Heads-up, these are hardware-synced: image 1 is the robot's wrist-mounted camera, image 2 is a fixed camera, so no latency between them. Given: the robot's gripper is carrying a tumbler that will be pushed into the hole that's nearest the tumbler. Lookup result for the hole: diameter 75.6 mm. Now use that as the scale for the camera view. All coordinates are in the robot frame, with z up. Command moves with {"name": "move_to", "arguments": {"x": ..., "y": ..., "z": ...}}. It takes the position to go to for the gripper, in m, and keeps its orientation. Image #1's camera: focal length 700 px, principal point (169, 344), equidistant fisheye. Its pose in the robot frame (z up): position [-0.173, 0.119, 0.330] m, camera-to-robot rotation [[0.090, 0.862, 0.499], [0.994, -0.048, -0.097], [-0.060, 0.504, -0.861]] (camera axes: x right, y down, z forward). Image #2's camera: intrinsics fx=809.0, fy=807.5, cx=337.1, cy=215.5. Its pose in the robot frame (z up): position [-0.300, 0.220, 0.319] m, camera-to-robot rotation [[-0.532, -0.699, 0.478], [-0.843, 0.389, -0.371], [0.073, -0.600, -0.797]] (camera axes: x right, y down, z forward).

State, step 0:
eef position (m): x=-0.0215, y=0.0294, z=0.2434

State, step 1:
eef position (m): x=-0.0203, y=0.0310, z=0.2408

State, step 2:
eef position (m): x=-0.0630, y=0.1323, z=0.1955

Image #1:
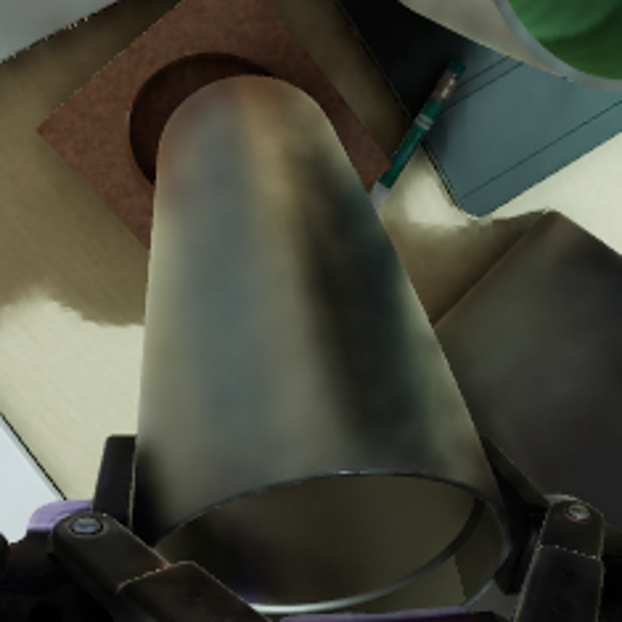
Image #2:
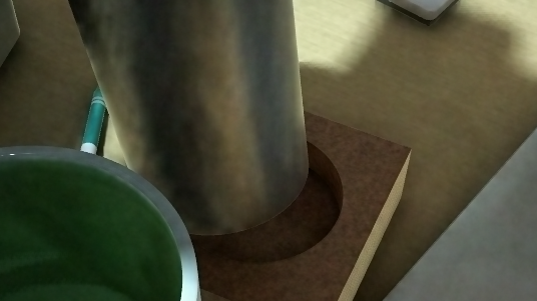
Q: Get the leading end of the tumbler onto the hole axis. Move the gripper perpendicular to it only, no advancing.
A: {"name": "move_to", "arguments": {"x": -0.0677, "y": 0.1187, "z": 0.1955}}
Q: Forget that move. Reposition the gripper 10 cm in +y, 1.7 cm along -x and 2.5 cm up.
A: {"name": "move_to", "arguments": {"x": -0.0800, "y": 0.2323, "z": 0.2205}}
